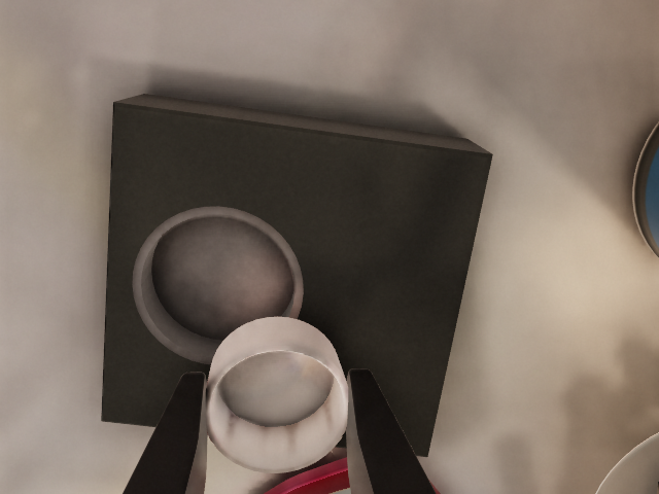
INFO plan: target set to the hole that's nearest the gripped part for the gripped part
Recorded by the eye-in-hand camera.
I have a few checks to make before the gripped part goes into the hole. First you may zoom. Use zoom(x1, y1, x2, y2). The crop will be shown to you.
zoom(60, 84, 470, 494)
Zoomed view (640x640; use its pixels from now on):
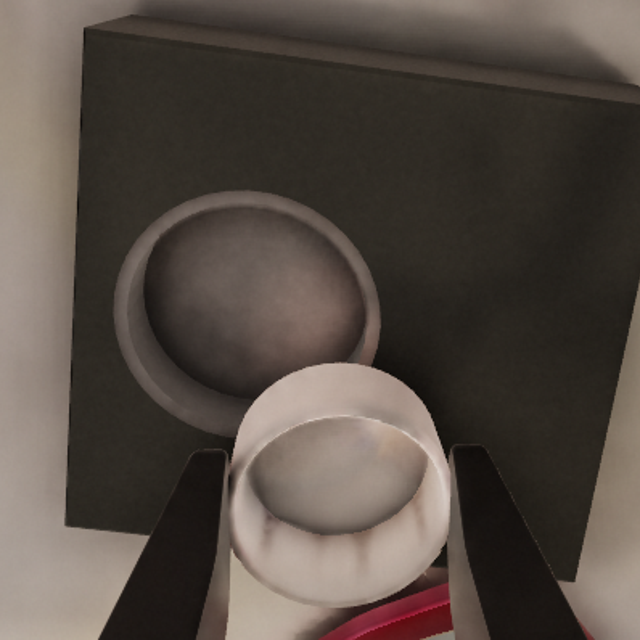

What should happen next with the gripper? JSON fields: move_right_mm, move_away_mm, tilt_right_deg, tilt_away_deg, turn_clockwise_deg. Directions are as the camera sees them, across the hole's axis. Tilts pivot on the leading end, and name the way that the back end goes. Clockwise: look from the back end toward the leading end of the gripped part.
{"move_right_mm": -16.2, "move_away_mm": -12.1, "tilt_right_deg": -6, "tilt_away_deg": 0, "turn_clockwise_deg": 0}

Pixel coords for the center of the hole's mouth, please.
(247, 319)

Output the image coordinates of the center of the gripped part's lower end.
(337, 451)

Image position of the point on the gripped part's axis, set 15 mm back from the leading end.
(340, 514)

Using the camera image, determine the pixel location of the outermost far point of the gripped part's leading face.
(313, 535)

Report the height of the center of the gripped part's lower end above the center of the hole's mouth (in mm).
8.2 mm

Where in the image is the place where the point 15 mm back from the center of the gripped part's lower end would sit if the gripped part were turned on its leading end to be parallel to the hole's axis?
(329, 511)

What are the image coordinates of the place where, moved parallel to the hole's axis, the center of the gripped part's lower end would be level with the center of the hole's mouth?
(340, 423)

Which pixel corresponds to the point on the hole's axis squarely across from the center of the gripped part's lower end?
(238, 342)

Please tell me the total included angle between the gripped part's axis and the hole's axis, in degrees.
6°

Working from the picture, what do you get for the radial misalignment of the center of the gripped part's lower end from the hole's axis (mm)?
20.2 mm
